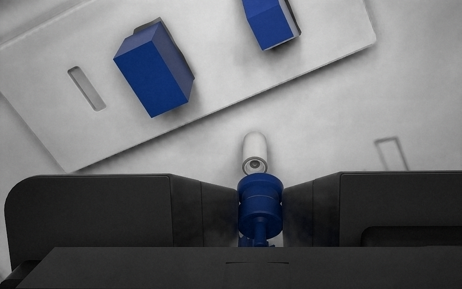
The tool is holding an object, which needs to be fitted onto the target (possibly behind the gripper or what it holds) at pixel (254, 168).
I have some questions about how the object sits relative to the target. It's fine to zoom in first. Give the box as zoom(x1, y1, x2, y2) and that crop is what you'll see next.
zoom(220, 110, 380, 270)
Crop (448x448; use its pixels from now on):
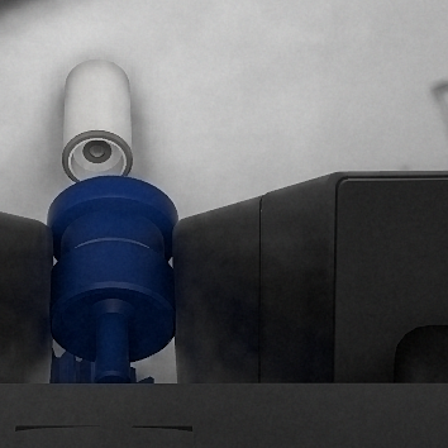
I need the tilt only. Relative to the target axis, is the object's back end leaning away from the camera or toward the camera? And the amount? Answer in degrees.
Away, 10.2°
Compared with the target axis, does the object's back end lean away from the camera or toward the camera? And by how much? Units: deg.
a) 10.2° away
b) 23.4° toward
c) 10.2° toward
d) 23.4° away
a
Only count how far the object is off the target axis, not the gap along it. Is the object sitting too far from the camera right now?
No
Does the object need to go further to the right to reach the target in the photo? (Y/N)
N
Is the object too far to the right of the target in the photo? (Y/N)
Y
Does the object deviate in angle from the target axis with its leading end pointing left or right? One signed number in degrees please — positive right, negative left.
0.6
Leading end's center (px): [112, 218]
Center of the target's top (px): [97, 162]
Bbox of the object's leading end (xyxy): [47, 172, 178, 261]
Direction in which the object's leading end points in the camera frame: [0.04, -0.67, 0.74]
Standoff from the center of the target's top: 13.2 mm
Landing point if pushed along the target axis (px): [111, 150]
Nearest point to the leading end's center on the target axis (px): [97, 230]
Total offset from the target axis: 2.3 mm
